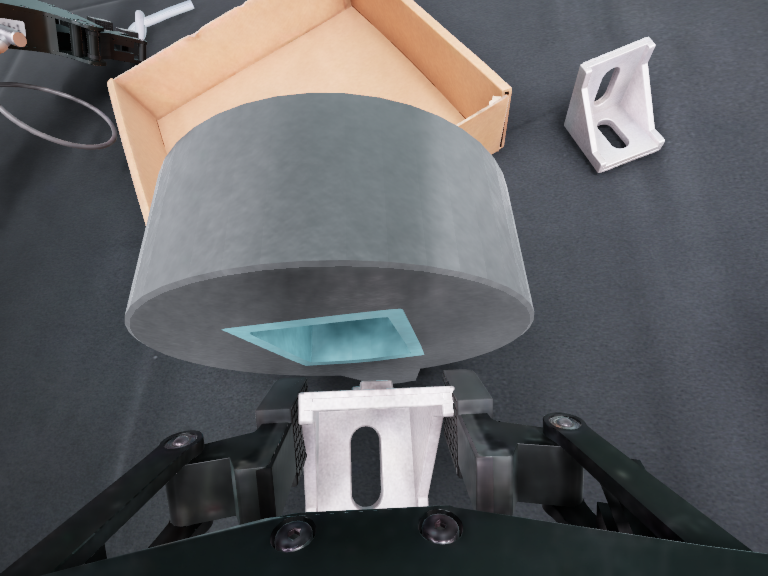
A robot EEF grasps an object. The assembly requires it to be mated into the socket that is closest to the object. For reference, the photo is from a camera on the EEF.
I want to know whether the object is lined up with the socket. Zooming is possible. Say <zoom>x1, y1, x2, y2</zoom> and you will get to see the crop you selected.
<zoom>200, 240, 530, 570</zoom>
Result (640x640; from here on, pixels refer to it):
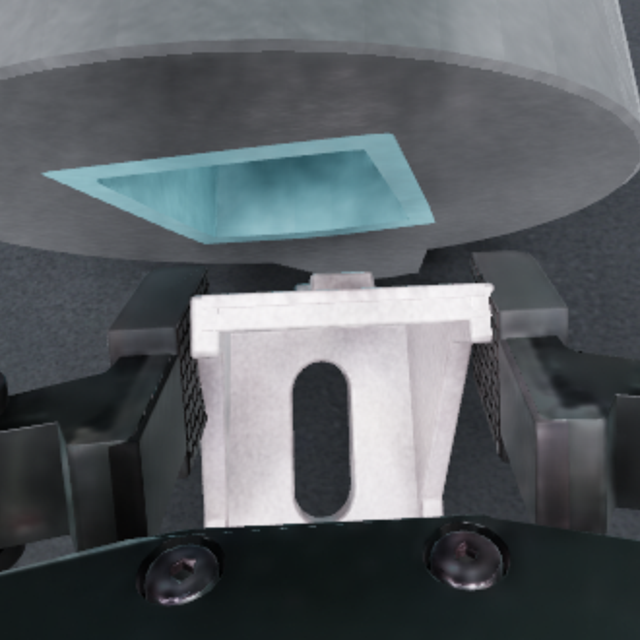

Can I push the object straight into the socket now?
Not yet. Swing the object's back end 5.8 degrees closer to the camera, pivoting on its leading end. Turn it 19.9 degrees counterclockwise, as seen from its back end. Move the object 7 mm left and 2 mm farther from the camera. Then push it straight in.

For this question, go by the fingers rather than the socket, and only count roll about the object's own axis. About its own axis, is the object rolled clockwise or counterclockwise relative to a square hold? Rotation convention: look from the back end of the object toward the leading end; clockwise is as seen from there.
clockwise
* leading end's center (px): (327, 279)
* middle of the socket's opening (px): (276, 203)
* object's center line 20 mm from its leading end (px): (332, 433)
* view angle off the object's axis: 87.6 degrees
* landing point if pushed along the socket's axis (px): (325, 199)
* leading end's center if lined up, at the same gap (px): (276, 283)
